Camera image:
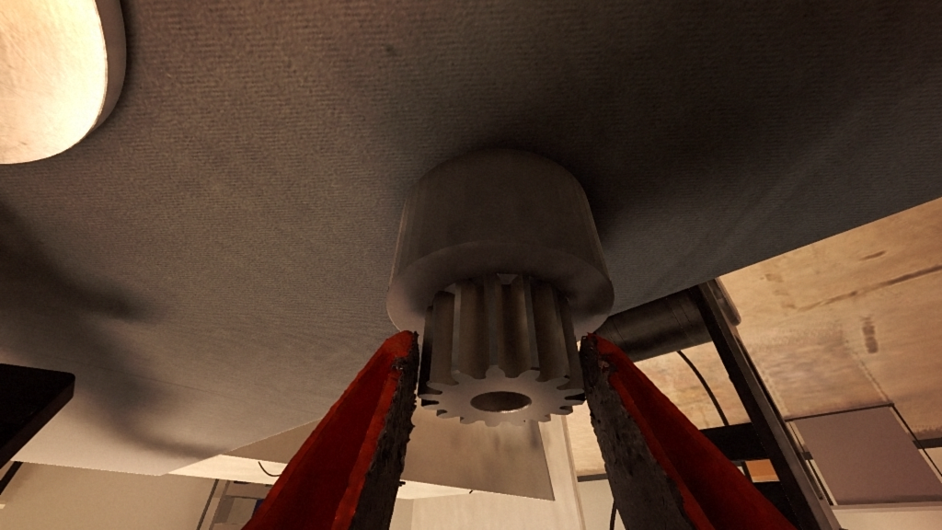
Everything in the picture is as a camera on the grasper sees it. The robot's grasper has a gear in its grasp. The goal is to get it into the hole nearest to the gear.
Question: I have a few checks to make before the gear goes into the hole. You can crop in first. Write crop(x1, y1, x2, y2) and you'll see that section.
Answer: crop(390, 190, 630, 430)
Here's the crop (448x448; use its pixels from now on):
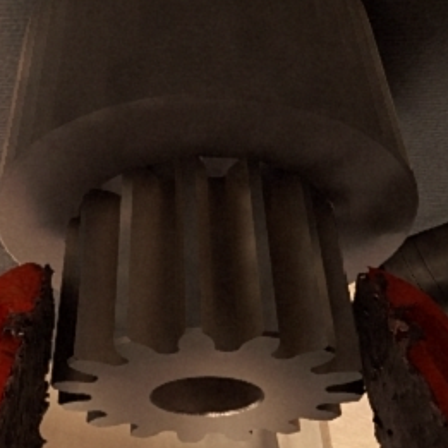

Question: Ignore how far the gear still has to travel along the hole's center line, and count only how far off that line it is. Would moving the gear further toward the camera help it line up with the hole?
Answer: No

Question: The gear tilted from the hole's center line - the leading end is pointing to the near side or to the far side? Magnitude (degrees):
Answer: Far side, 2 deg

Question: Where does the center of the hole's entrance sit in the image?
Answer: (202, 235)

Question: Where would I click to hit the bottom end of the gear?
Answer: (200, 235)

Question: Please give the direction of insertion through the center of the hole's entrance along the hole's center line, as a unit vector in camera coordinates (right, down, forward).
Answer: [0.01, -0.78, 0.62]

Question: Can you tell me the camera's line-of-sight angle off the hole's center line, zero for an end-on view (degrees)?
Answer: 60 deg

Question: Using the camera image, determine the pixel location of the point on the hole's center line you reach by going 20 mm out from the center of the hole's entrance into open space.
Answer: (207, 353)

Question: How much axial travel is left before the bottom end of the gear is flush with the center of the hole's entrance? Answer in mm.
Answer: 2.0 mm

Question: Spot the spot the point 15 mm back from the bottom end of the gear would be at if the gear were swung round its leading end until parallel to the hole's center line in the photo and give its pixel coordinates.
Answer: (204, 325)

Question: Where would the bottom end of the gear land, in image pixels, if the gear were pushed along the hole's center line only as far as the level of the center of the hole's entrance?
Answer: (199, 224)
